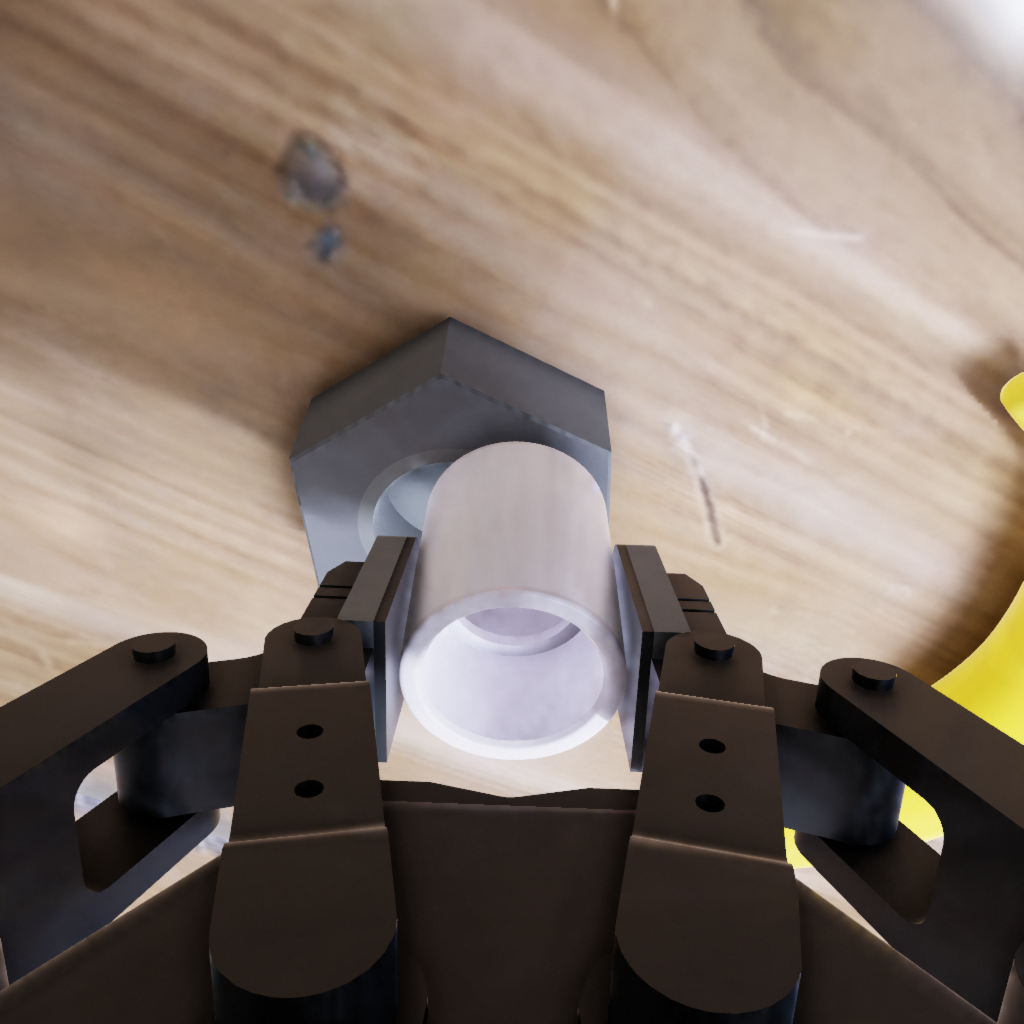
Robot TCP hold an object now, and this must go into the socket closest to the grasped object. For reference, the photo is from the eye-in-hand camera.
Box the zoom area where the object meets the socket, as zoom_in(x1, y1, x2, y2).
zoom_in(200, 240, 810, 850)
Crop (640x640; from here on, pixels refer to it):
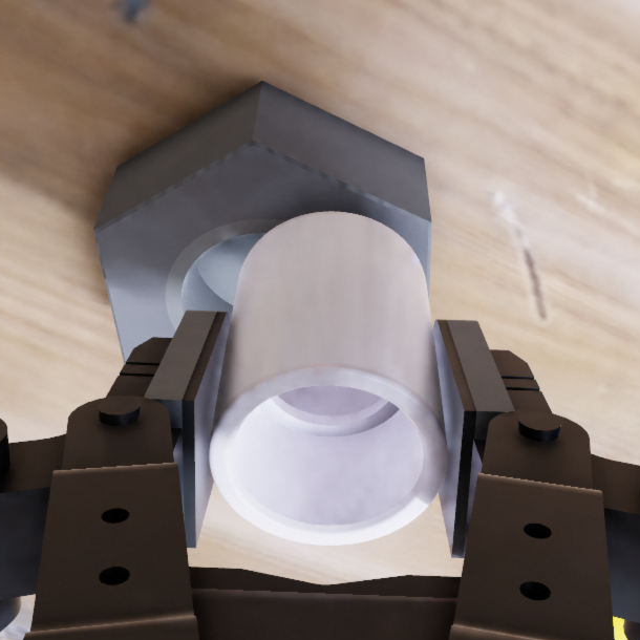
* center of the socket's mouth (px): [268, 304]
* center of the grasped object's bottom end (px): [332, 293]
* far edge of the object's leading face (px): [325, 367]
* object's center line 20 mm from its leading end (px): [330, 361]
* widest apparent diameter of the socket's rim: 175 px
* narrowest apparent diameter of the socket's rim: 135 px
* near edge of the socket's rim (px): [271, 233]
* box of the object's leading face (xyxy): [237, 210, 426, 367]
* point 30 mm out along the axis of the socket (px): [256, 412]
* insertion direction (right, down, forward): [0.02, -0.62, 0.79]
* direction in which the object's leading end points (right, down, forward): [0.02, -0.54, 0.84]
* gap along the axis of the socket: 14.0 mm
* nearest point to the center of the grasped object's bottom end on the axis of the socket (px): [263, 351]
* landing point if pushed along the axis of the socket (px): [333, 247]
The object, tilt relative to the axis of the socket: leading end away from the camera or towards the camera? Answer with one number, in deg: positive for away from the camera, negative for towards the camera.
+5
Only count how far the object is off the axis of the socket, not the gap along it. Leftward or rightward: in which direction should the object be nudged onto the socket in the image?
Leftward
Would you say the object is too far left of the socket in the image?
No
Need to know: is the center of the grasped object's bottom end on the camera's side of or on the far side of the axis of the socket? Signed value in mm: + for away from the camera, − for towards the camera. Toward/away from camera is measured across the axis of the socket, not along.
-15.2
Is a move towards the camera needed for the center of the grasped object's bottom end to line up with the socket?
no
